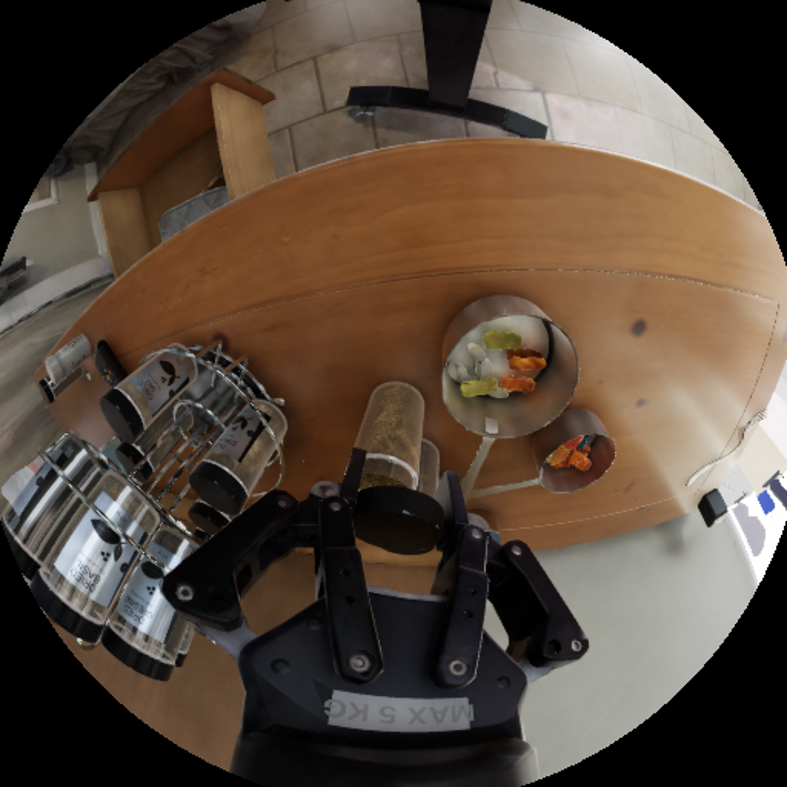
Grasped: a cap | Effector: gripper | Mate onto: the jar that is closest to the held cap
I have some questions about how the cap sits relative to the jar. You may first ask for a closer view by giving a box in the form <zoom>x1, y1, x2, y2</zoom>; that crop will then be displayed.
<zoom>330, 380, 540, 590</zoom>
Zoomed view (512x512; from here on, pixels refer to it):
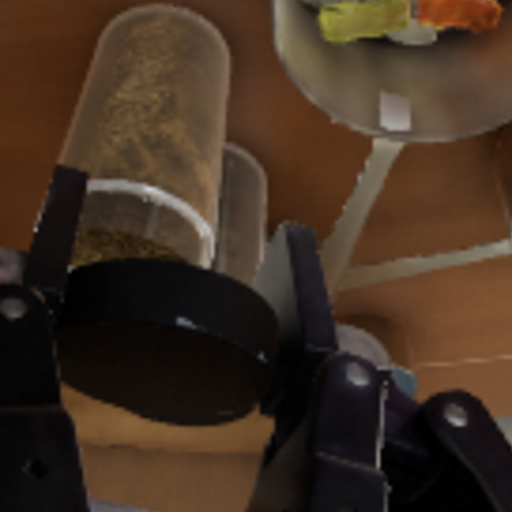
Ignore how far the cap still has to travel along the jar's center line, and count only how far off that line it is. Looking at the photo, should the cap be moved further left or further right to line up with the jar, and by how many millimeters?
Further left, 11.2 mm
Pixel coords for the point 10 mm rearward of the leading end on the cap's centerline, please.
(155, 364)
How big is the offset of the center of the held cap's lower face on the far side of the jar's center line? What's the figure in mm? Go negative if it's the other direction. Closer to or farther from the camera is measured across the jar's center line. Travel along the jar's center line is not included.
-16.4
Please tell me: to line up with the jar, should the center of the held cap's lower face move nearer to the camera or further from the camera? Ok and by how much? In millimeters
Further, 16.4 mm
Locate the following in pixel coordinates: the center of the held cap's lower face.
(163, 319)
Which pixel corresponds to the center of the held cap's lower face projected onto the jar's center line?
(101, 347)
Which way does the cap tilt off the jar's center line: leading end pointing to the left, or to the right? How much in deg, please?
Right, 1 degree
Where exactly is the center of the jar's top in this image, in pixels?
(123, 247)
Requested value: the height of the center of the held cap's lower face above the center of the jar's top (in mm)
28.1 mm
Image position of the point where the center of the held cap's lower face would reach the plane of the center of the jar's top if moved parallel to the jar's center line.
(179, 213)
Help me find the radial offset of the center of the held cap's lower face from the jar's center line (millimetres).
19.8 mm
